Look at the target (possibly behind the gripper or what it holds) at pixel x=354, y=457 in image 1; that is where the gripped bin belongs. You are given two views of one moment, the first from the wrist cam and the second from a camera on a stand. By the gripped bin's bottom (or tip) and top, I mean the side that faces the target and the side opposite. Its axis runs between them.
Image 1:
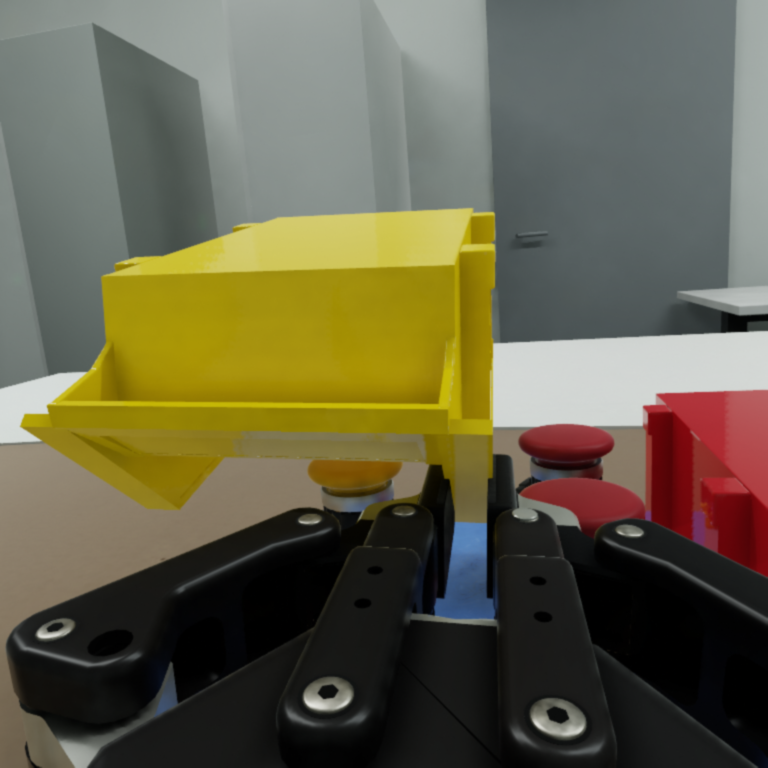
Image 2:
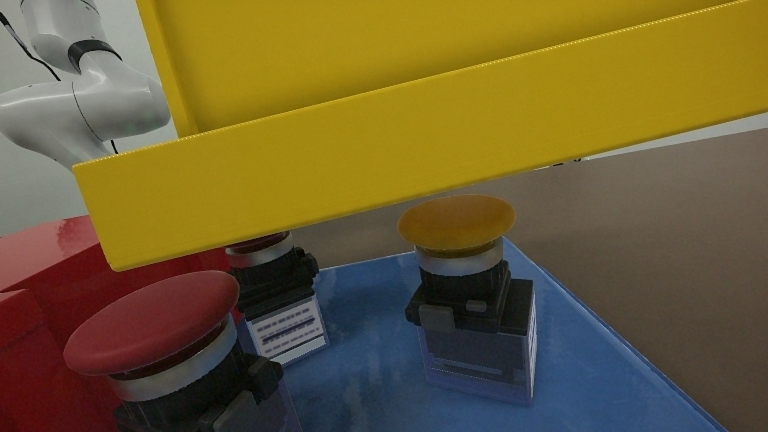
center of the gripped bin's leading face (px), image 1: (357,420)
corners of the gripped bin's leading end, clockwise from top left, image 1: (285,364), (493,363), (492,526), (145,510)
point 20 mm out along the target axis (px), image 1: (349,410)
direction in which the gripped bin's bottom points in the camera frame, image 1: [0.06, 0.93, 0.36]
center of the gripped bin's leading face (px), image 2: (439,165)
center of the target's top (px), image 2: (452,207)
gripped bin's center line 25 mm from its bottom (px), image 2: (423,88)
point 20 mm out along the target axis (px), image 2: (445,149)
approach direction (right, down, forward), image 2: [0.18, 0.93, 0.31]
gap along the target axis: 15.4 mm
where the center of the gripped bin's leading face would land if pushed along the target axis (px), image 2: (445,210)
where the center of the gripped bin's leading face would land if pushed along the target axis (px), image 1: (361,456)

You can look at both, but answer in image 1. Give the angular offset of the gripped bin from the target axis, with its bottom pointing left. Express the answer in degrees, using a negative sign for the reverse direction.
0.3

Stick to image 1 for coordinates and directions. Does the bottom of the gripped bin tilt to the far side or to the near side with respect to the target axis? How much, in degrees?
far side, 9.7 deg

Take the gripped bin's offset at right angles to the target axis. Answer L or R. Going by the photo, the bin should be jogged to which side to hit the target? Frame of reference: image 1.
L

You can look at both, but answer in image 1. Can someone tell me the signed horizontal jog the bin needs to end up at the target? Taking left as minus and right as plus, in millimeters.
-2.9 mm

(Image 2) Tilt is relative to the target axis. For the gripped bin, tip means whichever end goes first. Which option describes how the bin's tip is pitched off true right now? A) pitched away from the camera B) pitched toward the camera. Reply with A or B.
B
